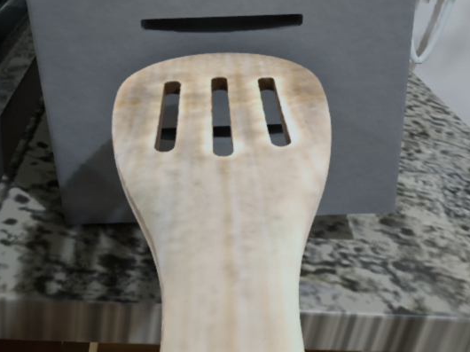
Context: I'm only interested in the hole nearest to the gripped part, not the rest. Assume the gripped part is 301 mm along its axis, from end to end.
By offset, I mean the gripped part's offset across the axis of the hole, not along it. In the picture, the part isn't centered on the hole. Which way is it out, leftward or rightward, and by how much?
Leftward, 1.4 mm
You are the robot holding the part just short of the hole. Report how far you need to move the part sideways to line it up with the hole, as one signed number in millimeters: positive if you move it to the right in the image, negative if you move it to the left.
+1.4 mm
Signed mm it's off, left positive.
1.4 mm
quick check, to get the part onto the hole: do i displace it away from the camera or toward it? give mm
toward the camera, 6.6 mm
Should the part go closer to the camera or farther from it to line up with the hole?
Closer
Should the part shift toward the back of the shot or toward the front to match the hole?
Toward the front
